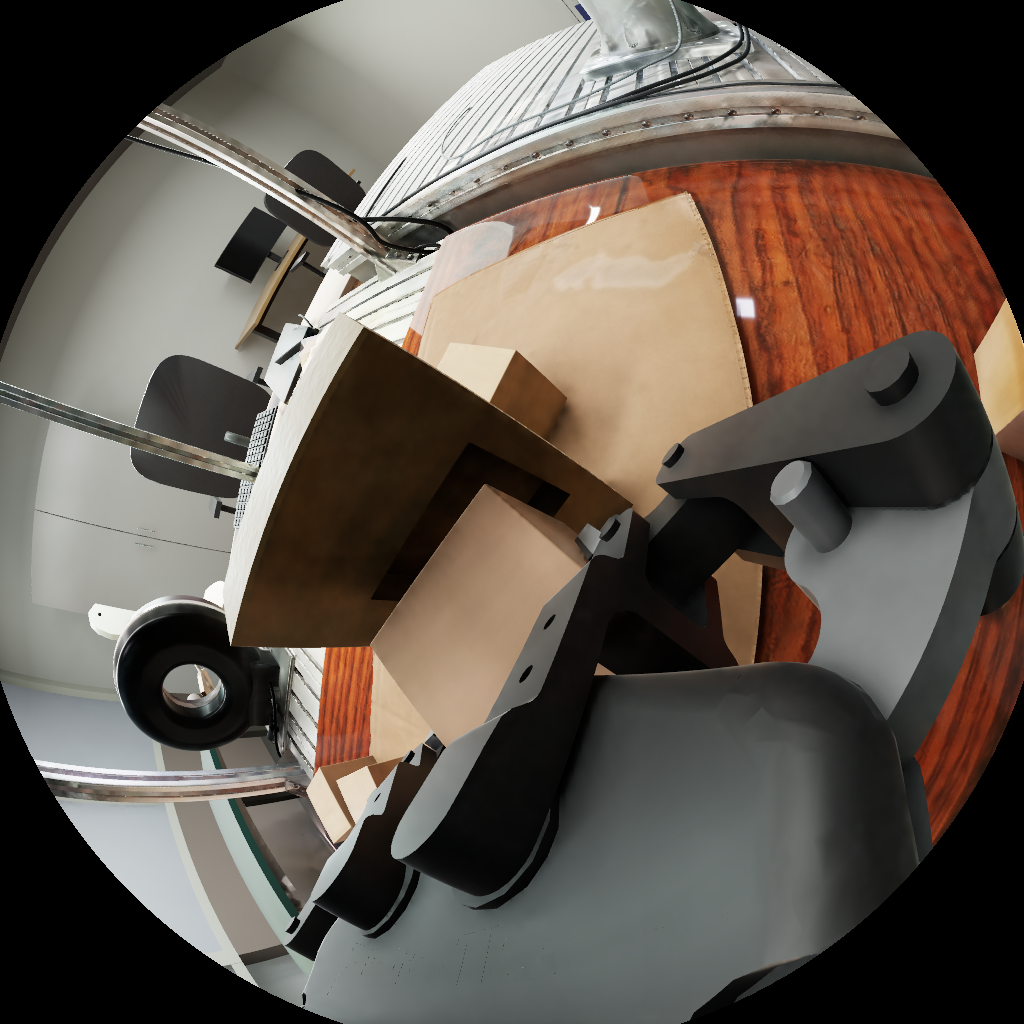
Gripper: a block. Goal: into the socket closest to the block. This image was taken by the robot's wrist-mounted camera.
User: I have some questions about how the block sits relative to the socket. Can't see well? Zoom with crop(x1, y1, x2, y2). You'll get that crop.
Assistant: crop(230, 340, 610, 720)
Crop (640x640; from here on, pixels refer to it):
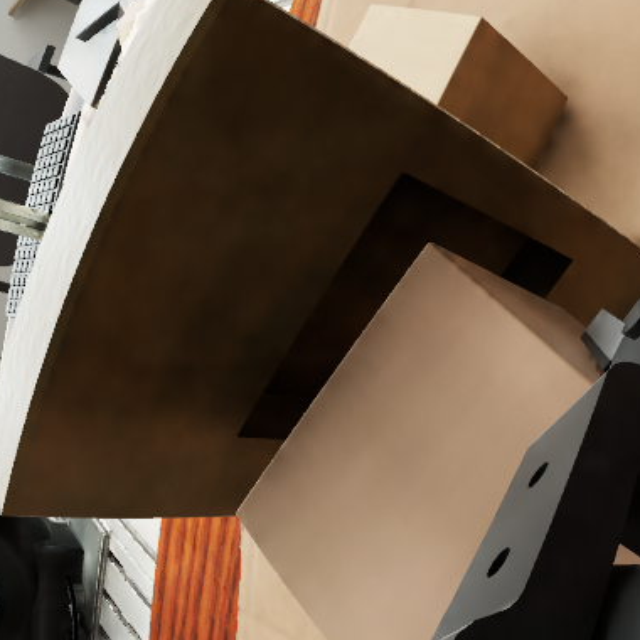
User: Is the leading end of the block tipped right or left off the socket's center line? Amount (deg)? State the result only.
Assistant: left, 4.0°
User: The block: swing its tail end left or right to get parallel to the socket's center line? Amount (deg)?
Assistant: left, 4.0°
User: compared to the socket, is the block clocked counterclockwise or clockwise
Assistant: clockwise
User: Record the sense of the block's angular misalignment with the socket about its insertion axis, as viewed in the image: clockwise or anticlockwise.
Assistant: clockwise
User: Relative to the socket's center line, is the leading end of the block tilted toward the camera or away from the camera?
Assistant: toward
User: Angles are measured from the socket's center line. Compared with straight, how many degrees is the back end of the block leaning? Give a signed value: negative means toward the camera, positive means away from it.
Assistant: +6.1°
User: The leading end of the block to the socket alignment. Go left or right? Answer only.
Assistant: right
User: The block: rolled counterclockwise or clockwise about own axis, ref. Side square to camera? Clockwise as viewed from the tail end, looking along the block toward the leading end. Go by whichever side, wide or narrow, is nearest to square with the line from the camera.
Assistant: counterclockwise
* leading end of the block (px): [418, 399]
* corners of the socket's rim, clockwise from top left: [402, 171], [573, 259], [434, 443], [236, 437]
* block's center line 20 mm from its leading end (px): [487, 470]
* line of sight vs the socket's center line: 55.6°
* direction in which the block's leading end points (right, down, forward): [-0.67, -0.58, 0.46]
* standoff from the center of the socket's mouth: 10.8 mm
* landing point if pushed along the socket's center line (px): [390, 364]
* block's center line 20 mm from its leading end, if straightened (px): [478, 472]
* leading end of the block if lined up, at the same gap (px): [451, 374]
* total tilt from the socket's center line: 7.3°
